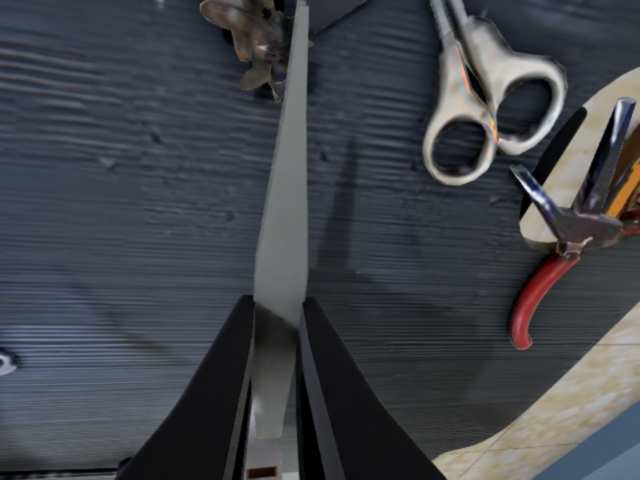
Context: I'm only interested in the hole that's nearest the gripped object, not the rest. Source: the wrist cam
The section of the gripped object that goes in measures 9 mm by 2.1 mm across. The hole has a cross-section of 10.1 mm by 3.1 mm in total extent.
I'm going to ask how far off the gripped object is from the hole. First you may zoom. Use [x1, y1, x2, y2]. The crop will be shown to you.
[210, 350, 340, 480]
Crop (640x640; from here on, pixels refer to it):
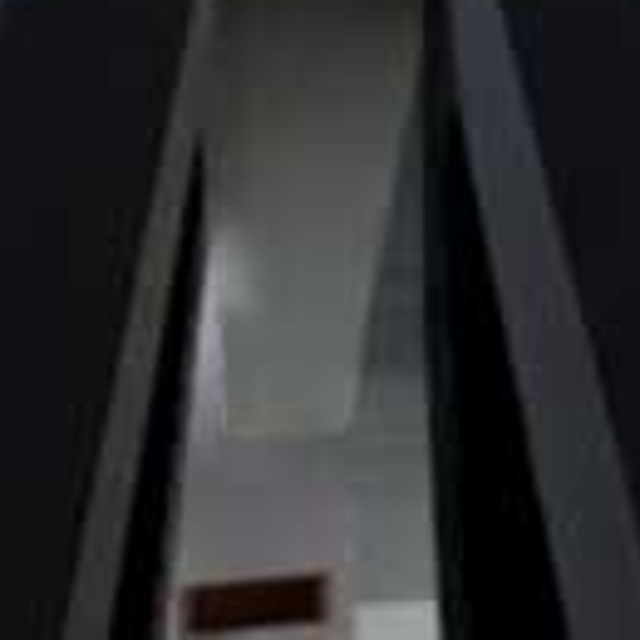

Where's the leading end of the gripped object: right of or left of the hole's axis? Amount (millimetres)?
0.7 mm right

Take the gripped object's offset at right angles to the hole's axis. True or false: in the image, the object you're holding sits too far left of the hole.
False

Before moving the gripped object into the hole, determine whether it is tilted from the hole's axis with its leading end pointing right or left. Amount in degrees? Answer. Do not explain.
1° right

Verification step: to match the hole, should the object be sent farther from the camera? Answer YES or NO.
YES

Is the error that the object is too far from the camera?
No

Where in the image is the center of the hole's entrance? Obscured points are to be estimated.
[255, 604]

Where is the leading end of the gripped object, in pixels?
[284, 421]

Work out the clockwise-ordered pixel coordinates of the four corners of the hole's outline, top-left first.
[190, 588], [319, 576], [321, 620], [189, 633]

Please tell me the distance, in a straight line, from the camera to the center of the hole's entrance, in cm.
16.9 cm

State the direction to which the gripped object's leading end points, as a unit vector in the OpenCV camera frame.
[-0.12, 0.78, 0.61]

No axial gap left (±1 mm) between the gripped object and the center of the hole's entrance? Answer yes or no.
No

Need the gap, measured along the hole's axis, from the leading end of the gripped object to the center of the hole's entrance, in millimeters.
39.3

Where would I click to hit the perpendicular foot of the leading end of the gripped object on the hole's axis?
[279, 363]

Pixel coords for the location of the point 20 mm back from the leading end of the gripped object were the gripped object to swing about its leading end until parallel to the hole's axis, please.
[302, 259]
